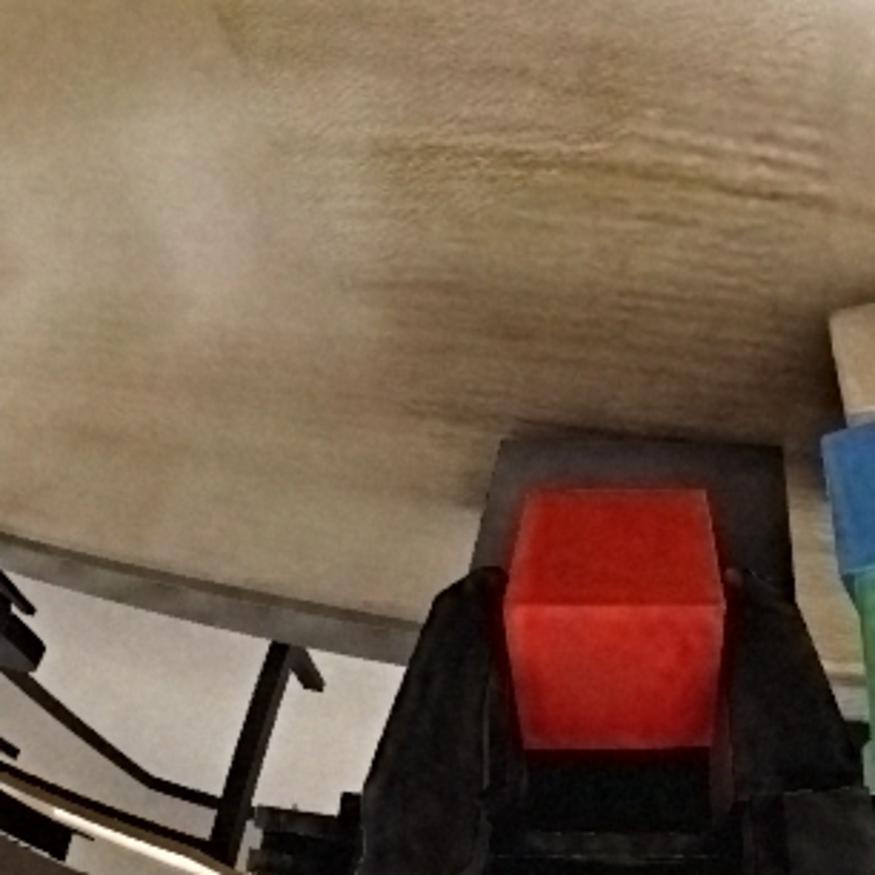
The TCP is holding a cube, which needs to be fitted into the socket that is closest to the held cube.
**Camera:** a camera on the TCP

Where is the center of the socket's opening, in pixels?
(576, 703)
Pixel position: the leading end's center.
(617, 682)
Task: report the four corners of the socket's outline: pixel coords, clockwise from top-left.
(497, 616), (677, 624), (670, 800), (466, 785)
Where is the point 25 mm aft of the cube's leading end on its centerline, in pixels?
(610, 562)
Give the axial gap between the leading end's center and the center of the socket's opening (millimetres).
7 mm
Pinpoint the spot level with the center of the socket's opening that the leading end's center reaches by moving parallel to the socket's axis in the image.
(619, 699)
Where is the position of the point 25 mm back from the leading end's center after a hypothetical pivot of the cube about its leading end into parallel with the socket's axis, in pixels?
(607, 605)
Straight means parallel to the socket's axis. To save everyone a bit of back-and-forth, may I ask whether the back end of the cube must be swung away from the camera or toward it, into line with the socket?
Toward
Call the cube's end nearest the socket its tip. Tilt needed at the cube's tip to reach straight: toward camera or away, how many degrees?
Away, 19°
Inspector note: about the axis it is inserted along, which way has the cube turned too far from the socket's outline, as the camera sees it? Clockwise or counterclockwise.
counterclockwise
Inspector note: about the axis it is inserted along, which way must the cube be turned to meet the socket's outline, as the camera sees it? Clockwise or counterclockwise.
clockwise
